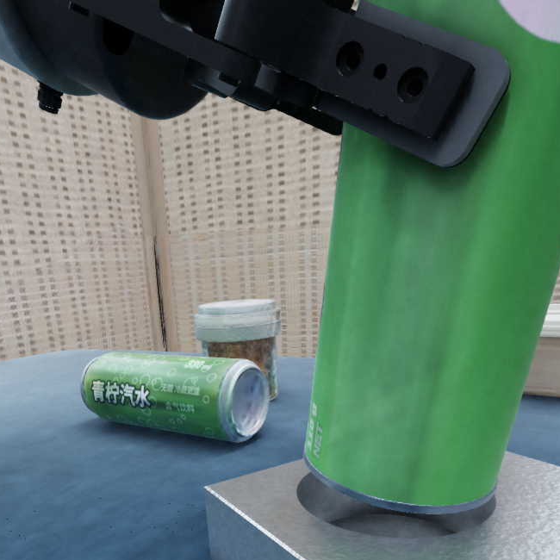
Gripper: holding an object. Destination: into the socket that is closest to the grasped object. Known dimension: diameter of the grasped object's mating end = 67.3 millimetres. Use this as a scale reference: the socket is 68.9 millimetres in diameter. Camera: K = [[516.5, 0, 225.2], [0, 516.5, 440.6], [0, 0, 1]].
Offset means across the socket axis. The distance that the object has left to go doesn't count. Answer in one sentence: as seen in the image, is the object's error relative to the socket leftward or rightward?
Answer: Its error is rightward.
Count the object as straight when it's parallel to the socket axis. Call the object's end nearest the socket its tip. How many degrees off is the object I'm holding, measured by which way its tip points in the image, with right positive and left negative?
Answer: -8°
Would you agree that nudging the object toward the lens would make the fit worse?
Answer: No
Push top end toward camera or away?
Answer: away
